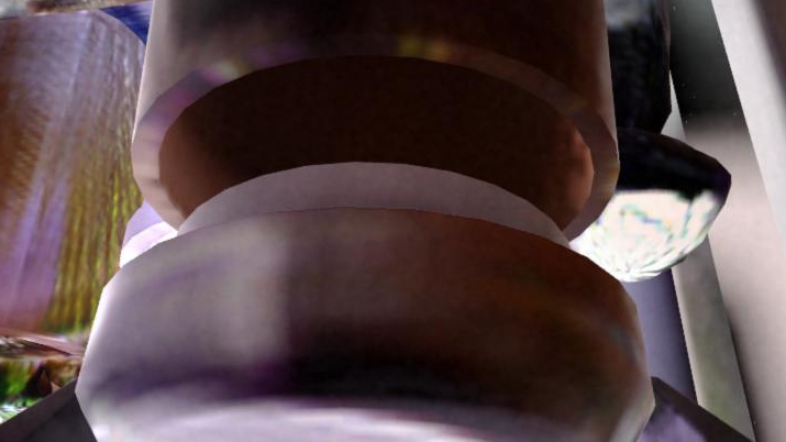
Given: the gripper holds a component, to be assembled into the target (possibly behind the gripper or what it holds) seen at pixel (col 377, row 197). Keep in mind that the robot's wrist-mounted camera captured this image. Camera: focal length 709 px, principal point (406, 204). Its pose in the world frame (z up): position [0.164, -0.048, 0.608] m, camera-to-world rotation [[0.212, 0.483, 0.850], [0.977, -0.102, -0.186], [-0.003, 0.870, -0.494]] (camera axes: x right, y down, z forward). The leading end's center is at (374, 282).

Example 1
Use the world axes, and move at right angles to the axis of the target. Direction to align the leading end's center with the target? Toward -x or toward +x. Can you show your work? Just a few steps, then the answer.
Move to the right ≈ 0.2 mm, along [0.26, 0.97, 0.00]
Move away from the viewer ≈ -5.6 mm, along [0.97, -0.26, 0.00]
x: 0.2 × 0.26 + -5.6 × 0.97 = -5.4 mm
So: -x

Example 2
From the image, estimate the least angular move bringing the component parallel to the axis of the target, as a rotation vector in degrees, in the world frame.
[1, 5, 0]

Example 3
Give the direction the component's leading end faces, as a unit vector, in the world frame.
[0.08, -0.02, -1.00]

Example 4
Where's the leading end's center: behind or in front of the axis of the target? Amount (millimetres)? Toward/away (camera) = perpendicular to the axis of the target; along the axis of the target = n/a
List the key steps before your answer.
Leading end at (374, 282), target at (377, 197)
Gap along the axis ≈ 13.3 mm
Pushed straight in, it lands at (376, 213)
Its miss has a component of 15.7 px away from the viewer
Scale that way ≈ 2.83 px/mm
Offset = 15.7 / 2.83 = 5.5 mm
So: Behind, 5.5 mm

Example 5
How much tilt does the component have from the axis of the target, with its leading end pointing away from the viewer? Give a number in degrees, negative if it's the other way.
5

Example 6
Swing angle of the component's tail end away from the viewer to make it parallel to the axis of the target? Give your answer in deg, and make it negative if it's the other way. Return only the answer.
5

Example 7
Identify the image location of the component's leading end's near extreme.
(377, 162)

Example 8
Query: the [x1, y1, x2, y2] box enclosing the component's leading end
[172, 161, 571, 358]

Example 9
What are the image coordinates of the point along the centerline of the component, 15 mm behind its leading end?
(371, 367)

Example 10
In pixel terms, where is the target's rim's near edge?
(381, 53)

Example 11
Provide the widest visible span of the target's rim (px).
435 px

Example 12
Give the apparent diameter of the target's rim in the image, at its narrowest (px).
226 px

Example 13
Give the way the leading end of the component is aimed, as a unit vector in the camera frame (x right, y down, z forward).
[0.00, -0.82, 0.57]

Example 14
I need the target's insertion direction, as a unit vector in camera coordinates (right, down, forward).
[0.00, -0.87, 0.49]

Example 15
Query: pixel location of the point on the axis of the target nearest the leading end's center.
(375, 268)
